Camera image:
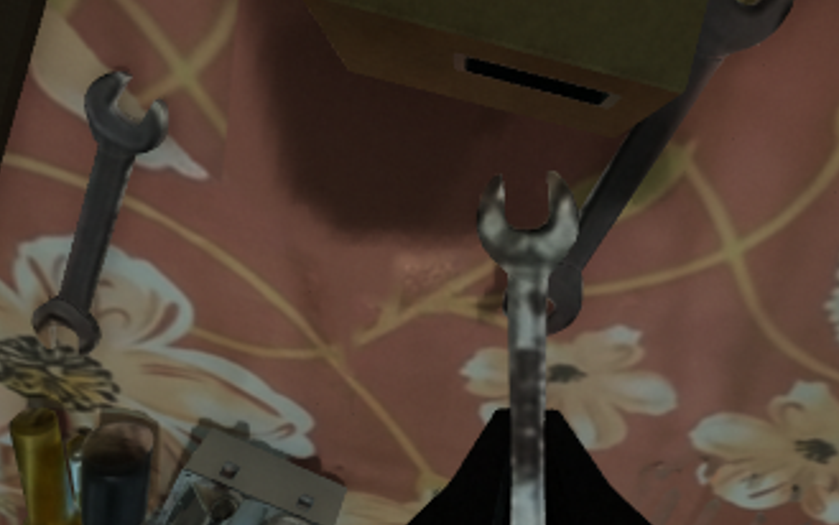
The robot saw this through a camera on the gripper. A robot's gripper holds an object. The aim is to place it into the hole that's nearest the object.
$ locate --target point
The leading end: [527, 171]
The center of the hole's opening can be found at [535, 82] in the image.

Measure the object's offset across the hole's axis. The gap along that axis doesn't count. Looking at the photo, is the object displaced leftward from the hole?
No

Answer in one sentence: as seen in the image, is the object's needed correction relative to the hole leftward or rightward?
Its needed correction is leftward.

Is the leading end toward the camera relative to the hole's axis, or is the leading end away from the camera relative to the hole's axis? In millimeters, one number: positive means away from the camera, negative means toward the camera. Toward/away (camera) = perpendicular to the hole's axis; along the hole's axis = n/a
+10.6

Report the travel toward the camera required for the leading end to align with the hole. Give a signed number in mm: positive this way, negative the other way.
+10.6

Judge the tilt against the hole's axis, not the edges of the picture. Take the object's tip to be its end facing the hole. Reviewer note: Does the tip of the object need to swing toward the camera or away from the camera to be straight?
The tip needs to swing 11° away from the camera.

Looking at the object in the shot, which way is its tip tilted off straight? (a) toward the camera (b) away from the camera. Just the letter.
a

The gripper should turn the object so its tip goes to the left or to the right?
So the tip goes to the right.

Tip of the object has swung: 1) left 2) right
1
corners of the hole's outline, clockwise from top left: [465, 56], [610, 94], [599, 105], [464, 70]
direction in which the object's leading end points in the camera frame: [-0.01, -0.97, -0.23]
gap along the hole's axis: 13.0 mm
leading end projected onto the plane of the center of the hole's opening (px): [543, 102]
